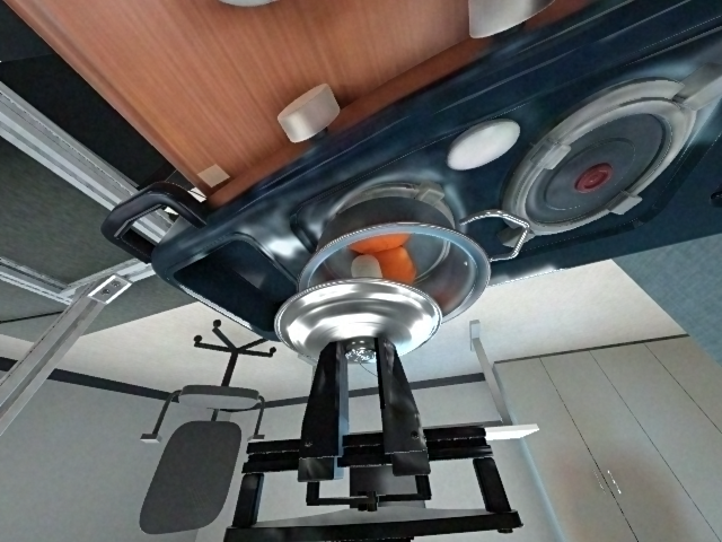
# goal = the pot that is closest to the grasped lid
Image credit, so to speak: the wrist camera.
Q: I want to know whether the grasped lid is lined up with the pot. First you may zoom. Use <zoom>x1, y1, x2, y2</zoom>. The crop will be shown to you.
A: <zoom>170, 80, 570, 480</zoom>
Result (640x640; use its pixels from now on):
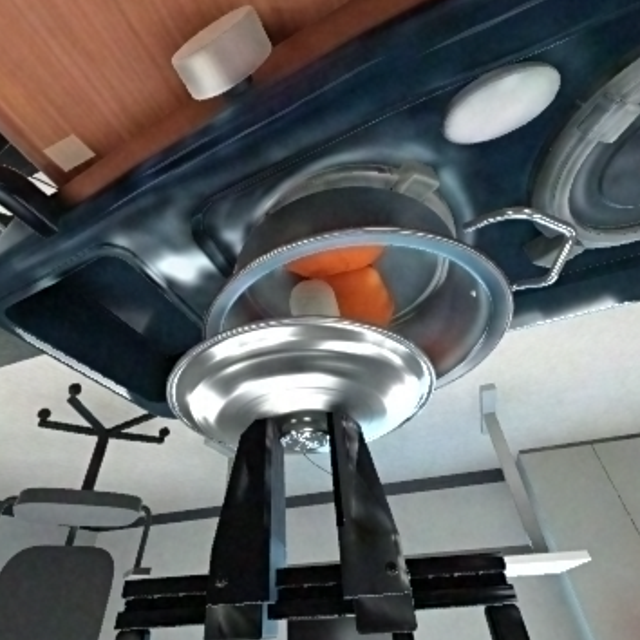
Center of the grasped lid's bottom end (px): (302, 396)
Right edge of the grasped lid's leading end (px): (430, 384)
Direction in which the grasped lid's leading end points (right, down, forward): [-0.05, -0.73, 0.68]
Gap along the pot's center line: 6.2 mm
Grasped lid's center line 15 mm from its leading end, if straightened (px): (303, 437)
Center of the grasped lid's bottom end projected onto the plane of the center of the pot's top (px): (301, 381)

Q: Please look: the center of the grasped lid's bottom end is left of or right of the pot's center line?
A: Left

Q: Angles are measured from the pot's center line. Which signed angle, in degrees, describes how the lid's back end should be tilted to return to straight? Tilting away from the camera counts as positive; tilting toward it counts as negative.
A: +3°

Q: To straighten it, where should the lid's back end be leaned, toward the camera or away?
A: It should be leaned away from the camera.

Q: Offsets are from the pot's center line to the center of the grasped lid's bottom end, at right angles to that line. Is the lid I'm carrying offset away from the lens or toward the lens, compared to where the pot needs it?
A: It's offset away from the lens.

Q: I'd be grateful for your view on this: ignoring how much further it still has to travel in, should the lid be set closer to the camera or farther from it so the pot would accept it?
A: closer

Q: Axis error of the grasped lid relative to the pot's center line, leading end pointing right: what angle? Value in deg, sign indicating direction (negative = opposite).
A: -1
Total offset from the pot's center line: 28.0 mm
